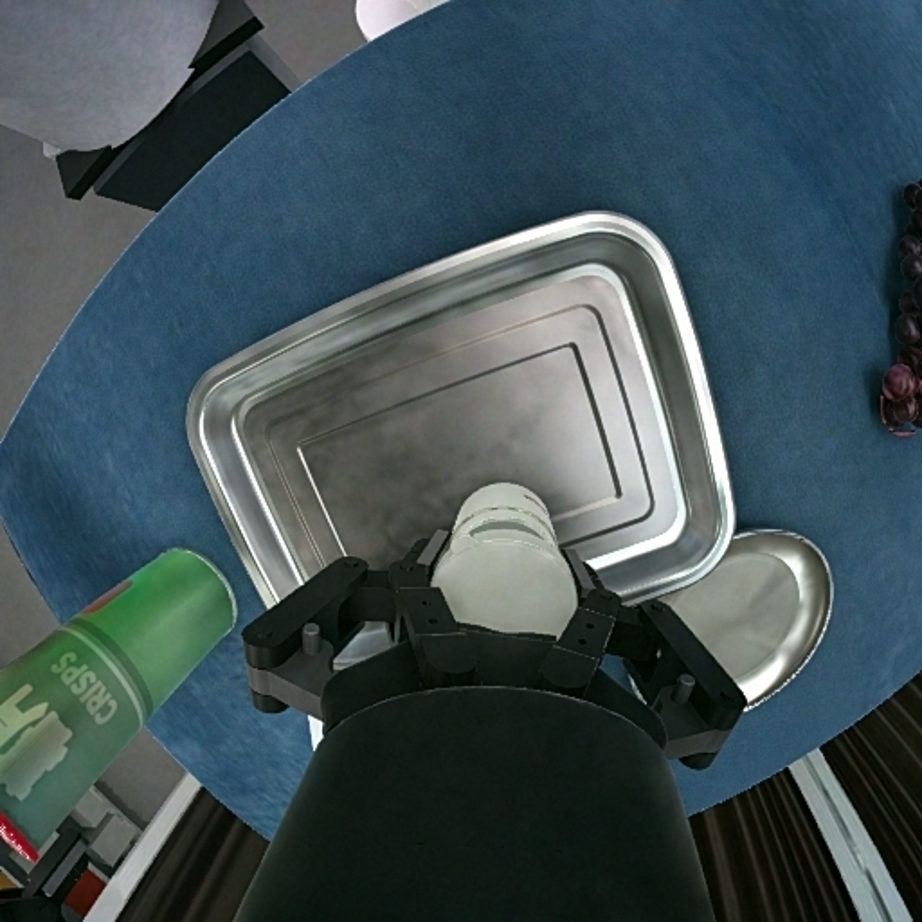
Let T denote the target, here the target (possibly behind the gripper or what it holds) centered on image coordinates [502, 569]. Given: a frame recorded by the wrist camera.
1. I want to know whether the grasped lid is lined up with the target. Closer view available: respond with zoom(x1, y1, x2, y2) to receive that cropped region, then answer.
zoom(400, 470, 610, 680)
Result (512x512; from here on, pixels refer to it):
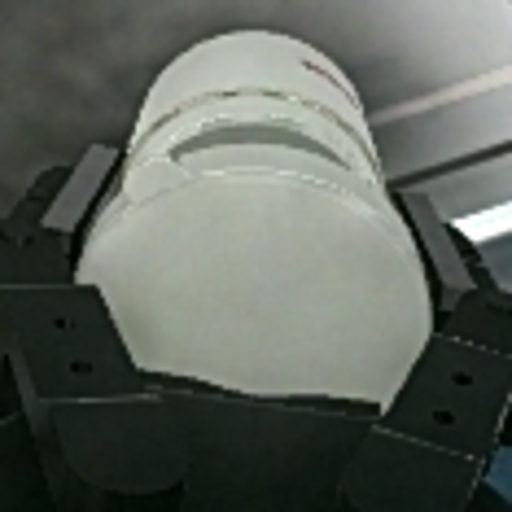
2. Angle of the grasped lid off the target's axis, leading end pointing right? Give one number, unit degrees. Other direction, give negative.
+0.1
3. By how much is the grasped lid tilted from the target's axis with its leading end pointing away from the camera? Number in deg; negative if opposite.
+0.6
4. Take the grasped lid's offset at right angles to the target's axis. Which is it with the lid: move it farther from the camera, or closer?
Move it closer to the camera, 2.0 mm.
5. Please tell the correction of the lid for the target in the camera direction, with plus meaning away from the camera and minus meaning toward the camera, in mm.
-2.0 mm
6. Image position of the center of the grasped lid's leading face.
[249, 303]
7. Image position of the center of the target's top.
[249, 241]
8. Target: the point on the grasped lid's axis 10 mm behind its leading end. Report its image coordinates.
[248, 337]
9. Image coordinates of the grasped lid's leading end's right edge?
[423, 304]
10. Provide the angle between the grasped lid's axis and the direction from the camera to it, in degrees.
29.9°
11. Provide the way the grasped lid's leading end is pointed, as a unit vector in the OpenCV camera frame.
[0.10, -0.23, 0.97]
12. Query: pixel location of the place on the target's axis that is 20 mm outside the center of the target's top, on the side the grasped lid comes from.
[247, 302]
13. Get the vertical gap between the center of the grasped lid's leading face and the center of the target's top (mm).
16.9 mm
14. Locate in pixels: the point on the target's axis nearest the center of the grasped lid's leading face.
[248, 292]
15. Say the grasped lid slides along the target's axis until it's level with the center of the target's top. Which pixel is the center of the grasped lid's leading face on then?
[250, 252]
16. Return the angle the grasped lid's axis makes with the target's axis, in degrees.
0.6°
